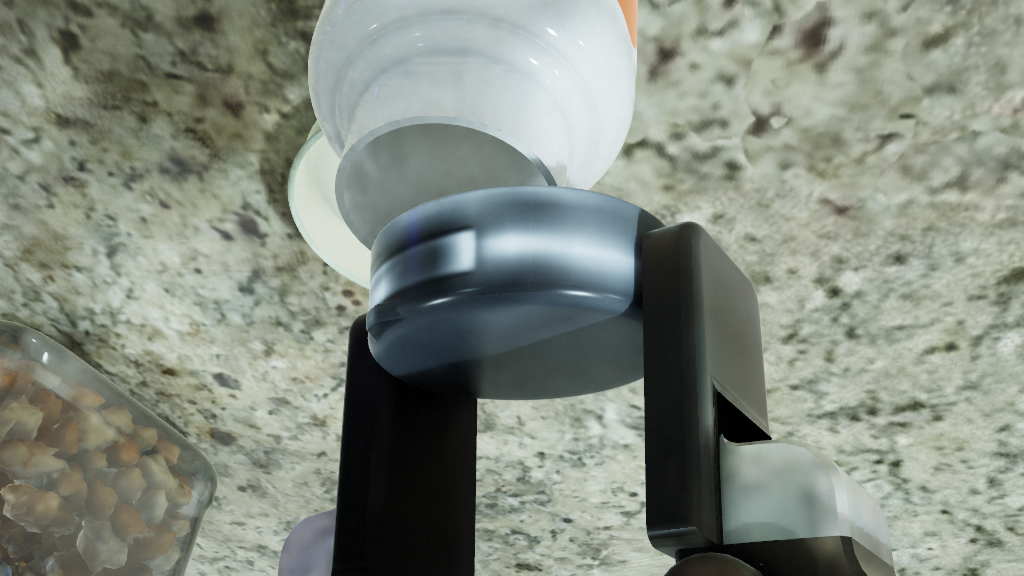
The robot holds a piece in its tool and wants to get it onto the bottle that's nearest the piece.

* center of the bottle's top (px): [448, 206]
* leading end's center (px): [523, 257]
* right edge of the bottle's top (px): [562, 225]
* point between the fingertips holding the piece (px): [545, 294]
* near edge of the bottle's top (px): [458, 116]
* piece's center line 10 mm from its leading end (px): [524, 327]
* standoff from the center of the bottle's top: 7 mm
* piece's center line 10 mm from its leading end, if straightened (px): [516, 315]
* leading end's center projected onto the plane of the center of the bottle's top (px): [528, 219]
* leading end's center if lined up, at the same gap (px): [440, 244]
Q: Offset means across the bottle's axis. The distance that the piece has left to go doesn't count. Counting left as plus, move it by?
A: 11 mm
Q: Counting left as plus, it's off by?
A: -11 mm
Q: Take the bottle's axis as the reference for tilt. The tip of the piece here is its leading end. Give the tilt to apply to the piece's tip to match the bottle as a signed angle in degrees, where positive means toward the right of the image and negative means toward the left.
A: +9°
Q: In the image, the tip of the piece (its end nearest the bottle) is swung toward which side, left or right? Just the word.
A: left
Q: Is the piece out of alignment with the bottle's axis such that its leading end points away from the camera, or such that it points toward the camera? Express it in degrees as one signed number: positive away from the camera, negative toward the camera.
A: -17
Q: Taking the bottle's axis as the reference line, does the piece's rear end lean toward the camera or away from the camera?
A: away
